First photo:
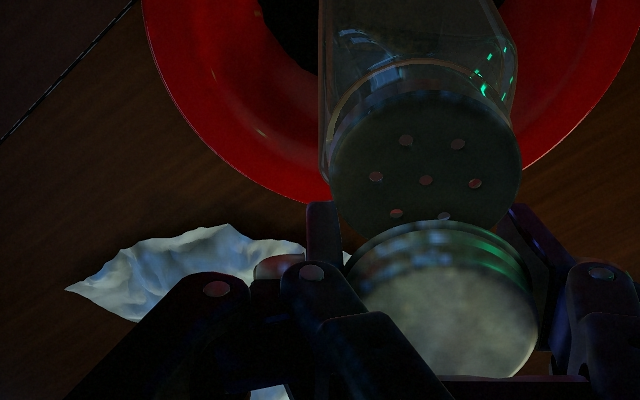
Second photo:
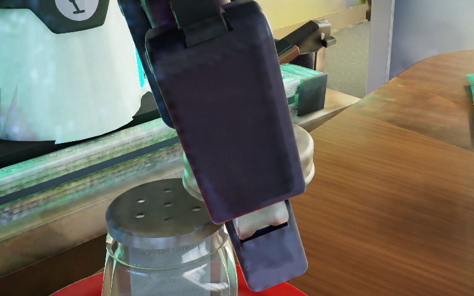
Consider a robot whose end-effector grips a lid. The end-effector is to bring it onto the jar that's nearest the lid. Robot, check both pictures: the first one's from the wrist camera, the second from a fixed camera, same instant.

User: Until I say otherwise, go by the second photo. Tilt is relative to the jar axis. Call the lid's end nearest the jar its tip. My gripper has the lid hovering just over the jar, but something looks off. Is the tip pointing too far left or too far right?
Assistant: Too far right.

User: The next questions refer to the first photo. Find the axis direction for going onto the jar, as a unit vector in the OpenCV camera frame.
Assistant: [-0.03, -0.62, 0.79]

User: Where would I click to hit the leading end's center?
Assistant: [433, 298]

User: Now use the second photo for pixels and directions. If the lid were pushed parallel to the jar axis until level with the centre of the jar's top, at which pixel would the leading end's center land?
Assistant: [249, 188]

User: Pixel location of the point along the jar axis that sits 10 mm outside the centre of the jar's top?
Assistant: [166, 177]

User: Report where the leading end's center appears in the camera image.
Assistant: [249, 174]

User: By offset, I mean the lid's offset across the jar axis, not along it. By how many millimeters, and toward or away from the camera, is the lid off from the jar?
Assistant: 9 mm away from the camera.

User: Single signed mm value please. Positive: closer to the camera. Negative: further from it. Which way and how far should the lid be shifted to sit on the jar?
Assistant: 9

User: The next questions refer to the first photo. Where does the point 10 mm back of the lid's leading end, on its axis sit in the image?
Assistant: [440, 331]

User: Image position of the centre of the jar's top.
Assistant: [425, 182]

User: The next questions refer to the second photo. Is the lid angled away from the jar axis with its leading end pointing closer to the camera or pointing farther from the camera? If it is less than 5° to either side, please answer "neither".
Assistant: neither

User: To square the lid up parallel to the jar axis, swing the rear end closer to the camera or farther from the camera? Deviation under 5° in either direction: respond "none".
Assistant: none

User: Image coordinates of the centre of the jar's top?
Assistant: [168, 203]

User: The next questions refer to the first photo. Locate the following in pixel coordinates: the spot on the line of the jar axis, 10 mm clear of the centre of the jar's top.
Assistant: [433, 212]

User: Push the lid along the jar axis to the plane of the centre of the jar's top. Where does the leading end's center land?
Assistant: [429, 280]
